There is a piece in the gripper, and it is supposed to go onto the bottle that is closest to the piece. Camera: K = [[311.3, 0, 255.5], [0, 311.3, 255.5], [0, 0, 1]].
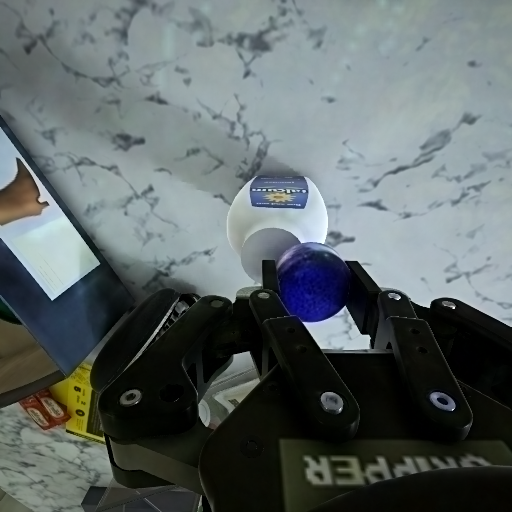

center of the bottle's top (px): (272,258)
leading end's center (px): (308,276)
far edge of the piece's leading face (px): (307,309)
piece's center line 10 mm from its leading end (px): (311,285)
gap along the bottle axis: 7.9 mm
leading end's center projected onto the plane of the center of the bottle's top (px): (307,270)
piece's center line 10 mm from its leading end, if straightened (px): (309,286)
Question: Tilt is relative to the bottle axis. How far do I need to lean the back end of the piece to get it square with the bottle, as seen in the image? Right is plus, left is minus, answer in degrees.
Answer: -7°
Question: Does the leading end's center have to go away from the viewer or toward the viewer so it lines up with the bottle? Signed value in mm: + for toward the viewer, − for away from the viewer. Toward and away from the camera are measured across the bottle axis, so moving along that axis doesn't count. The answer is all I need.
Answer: +7.0
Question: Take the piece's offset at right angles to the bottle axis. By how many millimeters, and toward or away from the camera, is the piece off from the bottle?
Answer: 7.0 mm away from the camera.
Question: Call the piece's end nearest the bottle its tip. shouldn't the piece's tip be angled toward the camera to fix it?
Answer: yes
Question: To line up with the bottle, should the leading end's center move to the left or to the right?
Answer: left
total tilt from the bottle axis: 8°
